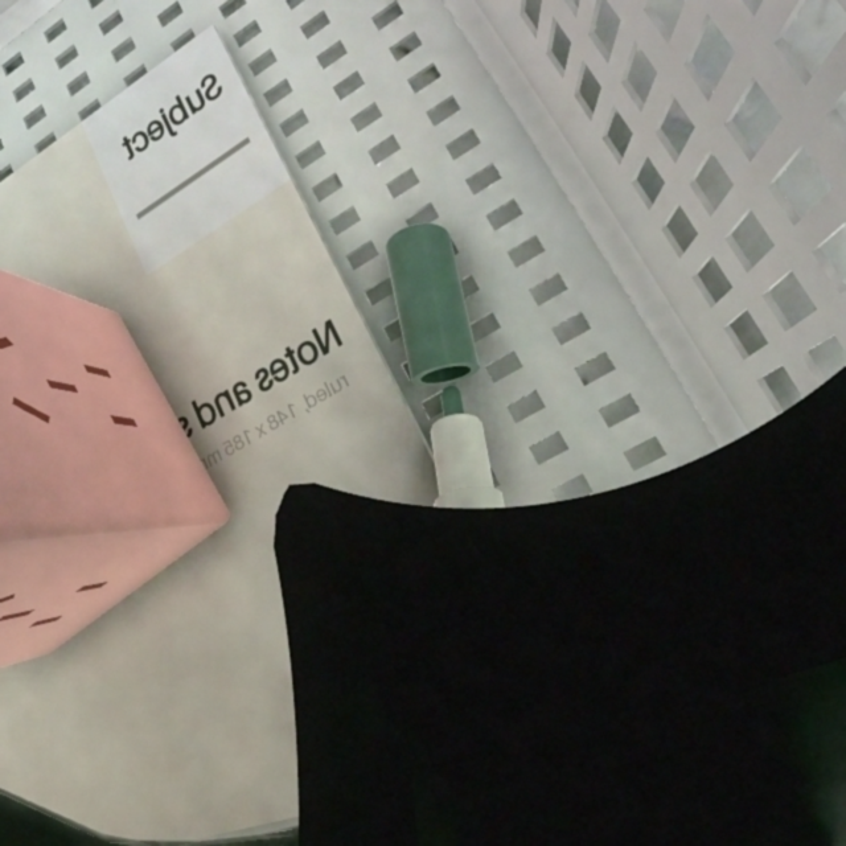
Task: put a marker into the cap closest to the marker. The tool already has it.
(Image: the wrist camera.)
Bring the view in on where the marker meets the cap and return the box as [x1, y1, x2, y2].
[310, 330, 560, 580]
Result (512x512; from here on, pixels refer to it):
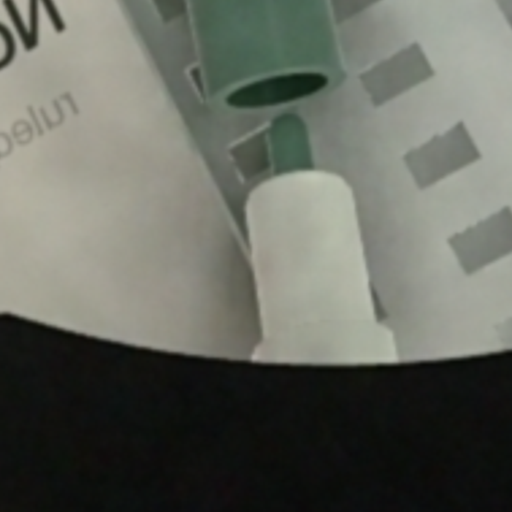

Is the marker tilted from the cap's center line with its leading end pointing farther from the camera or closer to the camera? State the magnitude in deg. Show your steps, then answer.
If it were straight, the marker would be seen about 76° from end-on
It's seen about 60° from end-on
Its back end leans 76 - 60 = 16° closer to the camera, so its leading end points farther from the camera
Answer: 16 degrees farther
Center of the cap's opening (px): (277, 90)
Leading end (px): (285, 118)
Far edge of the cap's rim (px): (280, 103)
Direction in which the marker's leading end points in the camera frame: [-0.12, -0.88, 0.46]
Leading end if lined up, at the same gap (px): (284, 124)
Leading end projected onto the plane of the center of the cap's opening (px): (277, 83)
